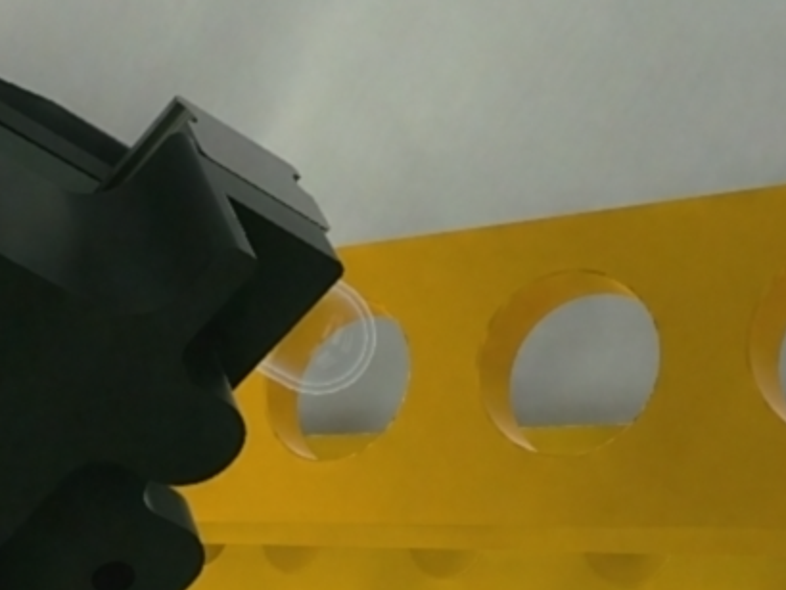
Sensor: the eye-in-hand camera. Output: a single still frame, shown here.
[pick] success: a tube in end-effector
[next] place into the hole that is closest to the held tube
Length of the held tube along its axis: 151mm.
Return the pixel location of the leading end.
(356, 358)

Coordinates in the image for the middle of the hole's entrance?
(333, 376)

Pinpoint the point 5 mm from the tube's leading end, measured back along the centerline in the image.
(328, 341)

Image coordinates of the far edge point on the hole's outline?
(277, 344)

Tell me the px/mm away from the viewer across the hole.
6.1

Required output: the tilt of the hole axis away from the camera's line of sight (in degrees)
40 degrees

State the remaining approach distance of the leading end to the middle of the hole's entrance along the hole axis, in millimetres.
3.4 mm

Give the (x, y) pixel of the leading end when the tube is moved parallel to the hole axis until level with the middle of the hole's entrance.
(372, 366)

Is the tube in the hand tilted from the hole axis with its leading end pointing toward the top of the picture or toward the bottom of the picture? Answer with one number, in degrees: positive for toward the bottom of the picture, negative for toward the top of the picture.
0

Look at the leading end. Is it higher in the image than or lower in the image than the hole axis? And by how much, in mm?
Higher, 3.6 mm

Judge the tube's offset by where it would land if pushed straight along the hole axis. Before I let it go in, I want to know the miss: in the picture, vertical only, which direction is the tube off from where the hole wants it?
Up

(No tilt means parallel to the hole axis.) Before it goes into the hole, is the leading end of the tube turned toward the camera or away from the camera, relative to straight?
toward

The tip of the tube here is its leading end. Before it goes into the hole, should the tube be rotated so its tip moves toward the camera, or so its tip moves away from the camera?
It should be rotated so its tip moves away from the camera.

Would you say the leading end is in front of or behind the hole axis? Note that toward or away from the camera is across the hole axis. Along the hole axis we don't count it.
In front

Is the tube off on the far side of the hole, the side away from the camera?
No

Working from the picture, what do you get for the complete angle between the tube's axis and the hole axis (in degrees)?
12 degrees
